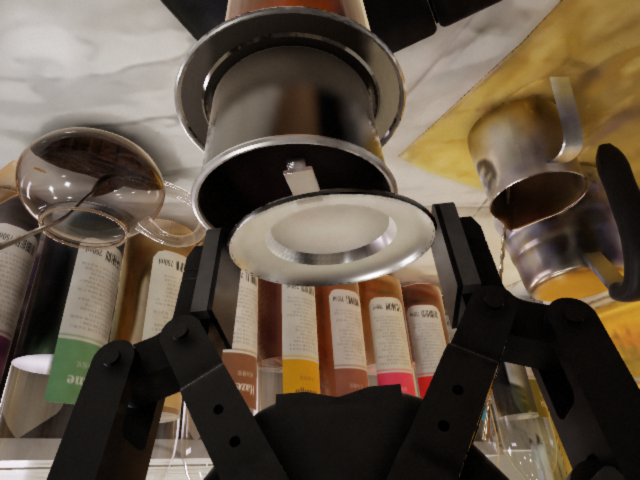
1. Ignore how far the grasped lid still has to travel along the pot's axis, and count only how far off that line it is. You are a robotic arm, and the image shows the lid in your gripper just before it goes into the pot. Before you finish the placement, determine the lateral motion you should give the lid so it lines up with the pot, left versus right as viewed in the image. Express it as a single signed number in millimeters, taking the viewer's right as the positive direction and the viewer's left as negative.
-12 mm
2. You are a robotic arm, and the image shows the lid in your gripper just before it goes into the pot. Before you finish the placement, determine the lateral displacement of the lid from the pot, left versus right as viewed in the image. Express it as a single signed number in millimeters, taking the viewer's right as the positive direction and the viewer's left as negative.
+12 mm
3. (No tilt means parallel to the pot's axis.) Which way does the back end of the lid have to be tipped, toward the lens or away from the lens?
Toward the lens
